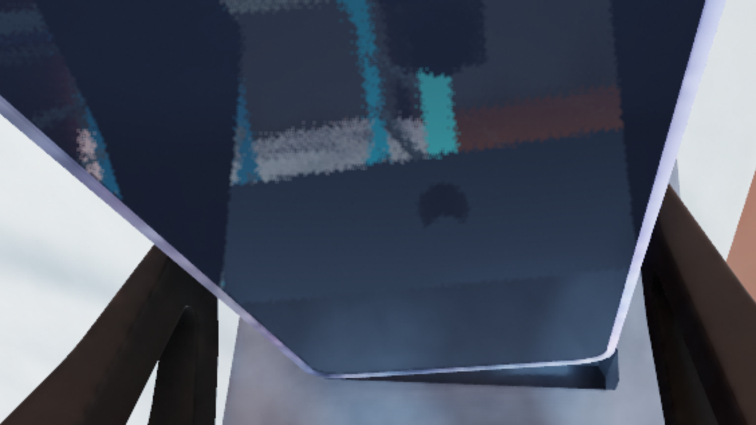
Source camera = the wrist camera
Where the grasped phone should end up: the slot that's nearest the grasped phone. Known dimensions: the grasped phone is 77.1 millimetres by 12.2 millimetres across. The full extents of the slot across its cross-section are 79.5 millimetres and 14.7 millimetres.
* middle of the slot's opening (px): [468, 357]
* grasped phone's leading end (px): [458, 350]
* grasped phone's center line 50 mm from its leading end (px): [435, 288]
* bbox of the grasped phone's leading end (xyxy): [331, 319, 593, 380]
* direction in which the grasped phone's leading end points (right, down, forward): [0.15, 0.37, 0.92]
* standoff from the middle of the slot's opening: 11.7 mm
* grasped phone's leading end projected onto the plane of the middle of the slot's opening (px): [460, 363]
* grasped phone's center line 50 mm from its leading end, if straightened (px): [449, 273]
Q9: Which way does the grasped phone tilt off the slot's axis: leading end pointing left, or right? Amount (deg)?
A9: right, 4°
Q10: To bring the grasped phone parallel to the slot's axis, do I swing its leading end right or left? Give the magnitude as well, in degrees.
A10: left, 4°
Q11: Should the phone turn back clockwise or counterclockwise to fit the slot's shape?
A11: clockwise
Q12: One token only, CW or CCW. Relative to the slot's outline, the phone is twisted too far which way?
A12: CCW
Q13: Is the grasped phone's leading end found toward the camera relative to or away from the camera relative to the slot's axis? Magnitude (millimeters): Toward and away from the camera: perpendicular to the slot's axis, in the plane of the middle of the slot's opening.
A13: toward, 1.4 mm
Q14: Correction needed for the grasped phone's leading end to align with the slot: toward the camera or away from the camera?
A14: away
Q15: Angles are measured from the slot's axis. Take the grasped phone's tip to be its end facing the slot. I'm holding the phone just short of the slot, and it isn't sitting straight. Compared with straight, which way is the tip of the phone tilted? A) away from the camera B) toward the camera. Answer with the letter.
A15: A
